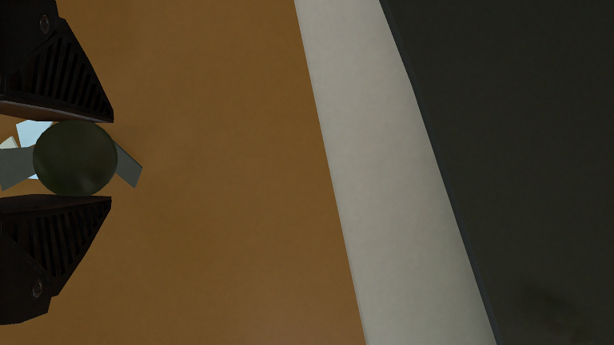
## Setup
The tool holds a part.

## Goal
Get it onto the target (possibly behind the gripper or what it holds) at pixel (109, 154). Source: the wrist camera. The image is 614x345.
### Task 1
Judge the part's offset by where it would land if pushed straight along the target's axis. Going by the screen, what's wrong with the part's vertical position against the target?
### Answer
It's high
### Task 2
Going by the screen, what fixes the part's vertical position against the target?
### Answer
Bring it lower
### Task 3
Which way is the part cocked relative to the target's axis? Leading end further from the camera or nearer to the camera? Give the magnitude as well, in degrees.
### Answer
9° further
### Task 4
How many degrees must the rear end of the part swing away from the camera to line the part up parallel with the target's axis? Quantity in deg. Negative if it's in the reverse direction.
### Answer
9
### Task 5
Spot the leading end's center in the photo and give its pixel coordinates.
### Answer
[78, 157]
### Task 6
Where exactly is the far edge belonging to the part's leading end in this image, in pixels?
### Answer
[40, 171]
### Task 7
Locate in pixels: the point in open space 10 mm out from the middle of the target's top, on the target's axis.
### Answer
[100, 157]
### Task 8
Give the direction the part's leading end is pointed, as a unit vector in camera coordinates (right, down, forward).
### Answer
[-0.16, -0.13, 0.98]
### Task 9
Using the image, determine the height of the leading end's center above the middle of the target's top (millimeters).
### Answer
30.2
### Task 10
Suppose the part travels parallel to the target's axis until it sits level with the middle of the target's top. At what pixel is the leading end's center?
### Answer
[107, 147]
